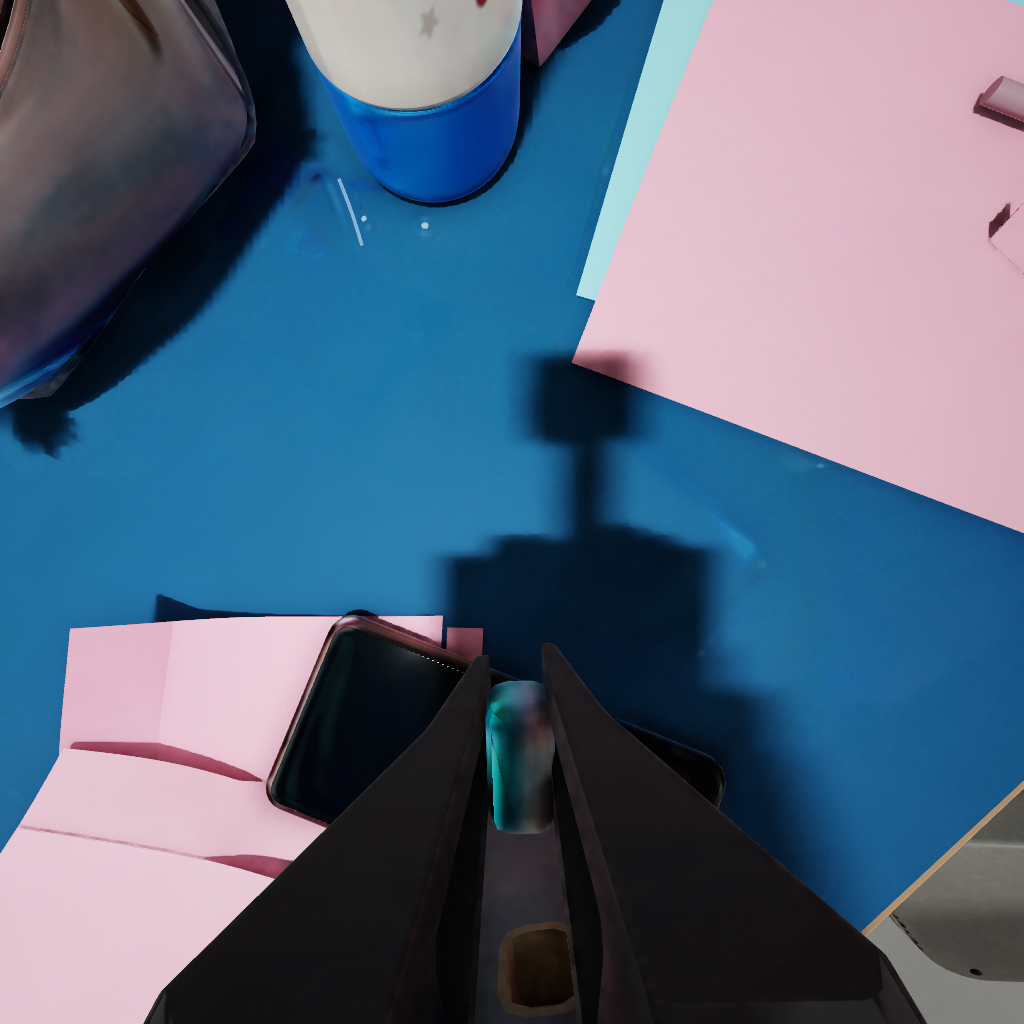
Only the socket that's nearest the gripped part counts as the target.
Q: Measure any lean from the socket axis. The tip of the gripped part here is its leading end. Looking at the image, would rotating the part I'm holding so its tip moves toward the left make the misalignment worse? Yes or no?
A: Yes
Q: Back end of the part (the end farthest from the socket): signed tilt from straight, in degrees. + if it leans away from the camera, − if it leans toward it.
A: -7°
